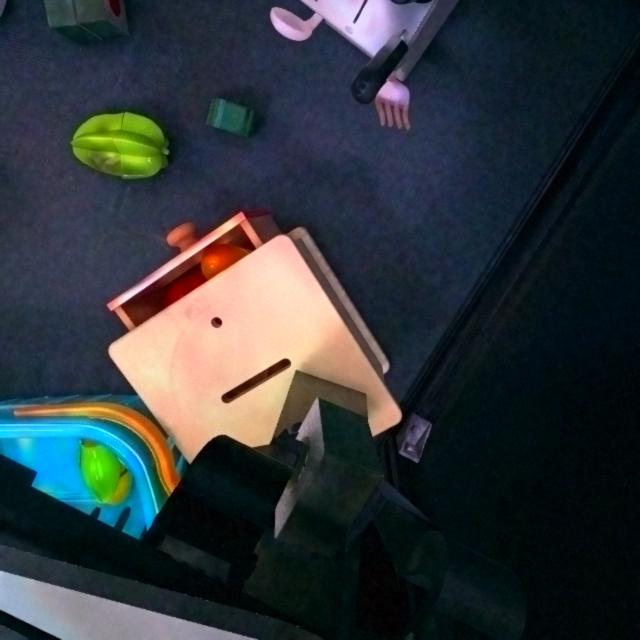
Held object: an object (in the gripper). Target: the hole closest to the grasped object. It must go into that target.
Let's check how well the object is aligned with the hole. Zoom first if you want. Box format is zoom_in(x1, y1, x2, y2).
zoom_in(180, 390, 410, 620)
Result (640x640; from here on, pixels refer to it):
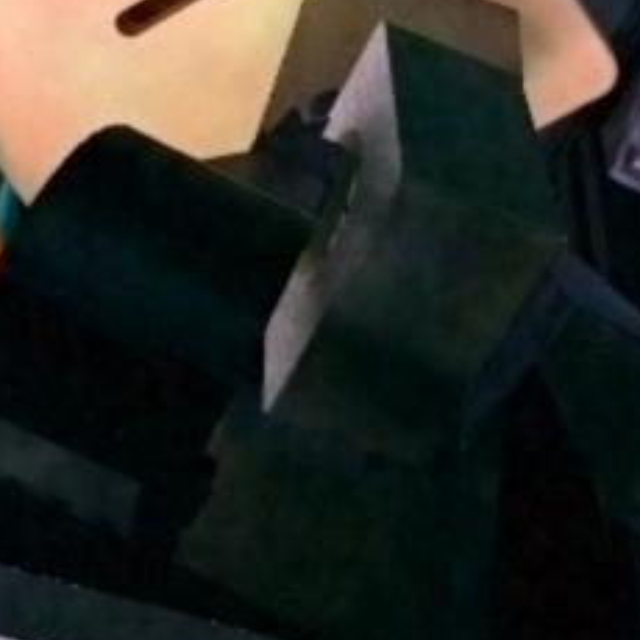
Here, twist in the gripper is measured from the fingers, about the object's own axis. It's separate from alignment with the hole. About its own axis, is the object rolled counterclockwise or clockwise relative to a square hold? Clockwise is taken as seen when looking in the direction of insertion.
counterclockwise
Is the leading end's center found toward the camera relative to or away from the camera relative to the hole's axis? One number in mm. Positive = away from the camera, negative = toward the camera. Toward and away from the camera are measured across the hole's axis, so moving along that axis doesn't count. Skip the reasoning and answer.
-2
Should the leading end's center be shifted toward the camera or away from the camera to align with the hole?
away
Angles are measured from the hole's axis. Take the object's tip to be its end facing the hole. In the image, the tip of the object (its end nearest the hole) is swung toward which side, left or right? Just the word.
left
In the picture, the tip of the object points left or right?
left
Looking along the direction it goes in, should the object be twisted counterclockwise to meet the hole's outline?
No.
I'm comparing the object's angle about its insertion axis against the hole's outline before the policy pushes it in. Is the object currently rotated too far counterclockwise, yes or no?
Yes.
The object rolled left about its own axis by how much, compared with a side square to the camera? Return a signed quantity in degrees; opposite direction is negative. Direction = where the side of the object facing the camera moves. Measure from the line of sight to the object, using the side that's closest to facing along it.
-22
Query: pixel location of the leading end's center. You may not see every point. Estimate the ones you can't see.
(338,338)
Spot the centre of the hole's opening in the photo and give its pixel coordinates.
(326,360)
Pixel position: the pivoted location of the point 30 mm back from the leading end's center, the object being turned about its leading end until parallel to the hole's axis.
(410,145)
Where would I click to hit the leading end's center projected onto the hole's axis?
(339,327)
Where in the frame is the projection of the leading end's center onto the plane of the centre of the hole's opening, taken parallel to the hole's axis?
(325,371)
